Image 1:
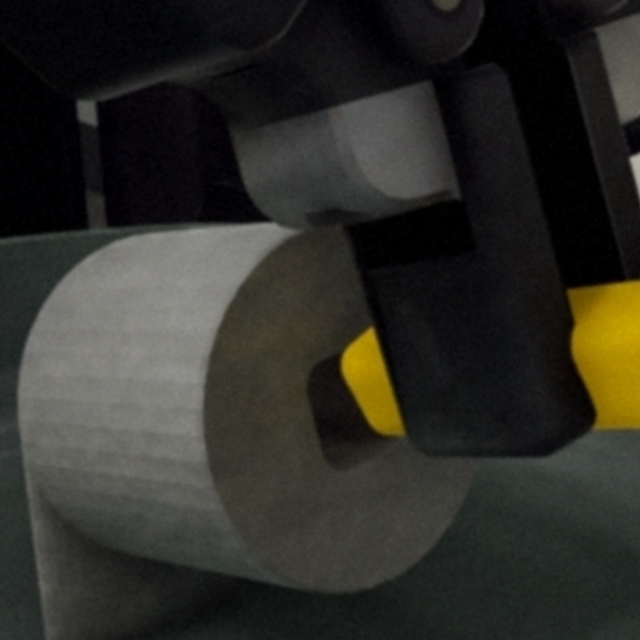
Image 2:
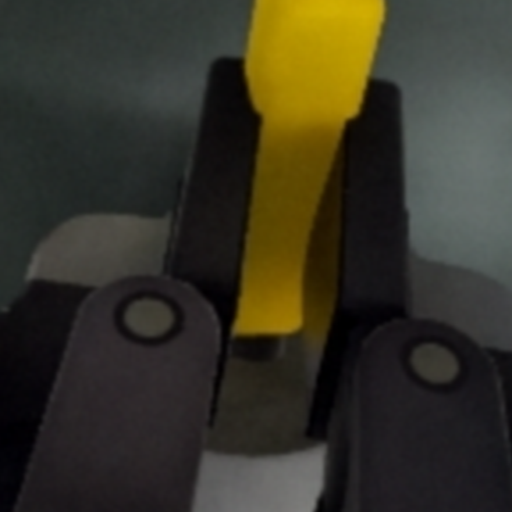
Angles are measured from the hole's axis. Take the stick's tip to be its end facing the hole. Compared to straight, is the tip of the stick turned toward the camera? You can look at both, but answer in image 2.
No

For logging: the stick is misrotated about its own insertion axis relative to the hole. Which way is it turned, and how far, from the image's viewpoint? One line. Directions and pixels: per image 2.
counterclockwise 14 degrees

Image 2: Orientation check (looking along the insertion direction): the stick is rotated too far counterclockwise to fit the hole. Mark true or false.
True

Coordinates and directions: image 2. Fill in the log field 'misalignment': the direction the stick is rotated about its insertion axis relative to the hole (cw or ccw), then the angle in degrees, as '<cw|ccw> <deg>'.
ccw 14

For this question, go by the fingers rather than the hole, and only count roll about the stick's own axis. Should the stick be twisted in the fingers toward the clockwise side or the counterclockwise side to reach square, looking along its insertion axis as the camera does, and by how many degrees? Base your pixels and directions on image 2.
the clockwise side, 14 degrees

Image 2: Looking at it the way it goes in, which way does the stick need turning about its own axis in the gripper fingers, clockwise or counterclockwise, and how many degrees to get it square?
14° clockwise

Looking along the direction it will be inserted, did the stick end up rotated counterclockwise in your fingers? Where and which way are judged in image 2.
Yes

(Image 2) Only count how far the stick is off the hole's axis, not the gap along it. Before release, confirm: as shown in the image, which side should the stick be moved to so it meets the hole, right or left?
Left

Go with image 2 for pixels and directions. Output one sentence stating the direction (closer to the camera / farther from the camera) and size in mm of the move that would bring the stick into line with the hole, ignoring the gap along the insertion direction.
Move it 4.8 mm farther from the camera.
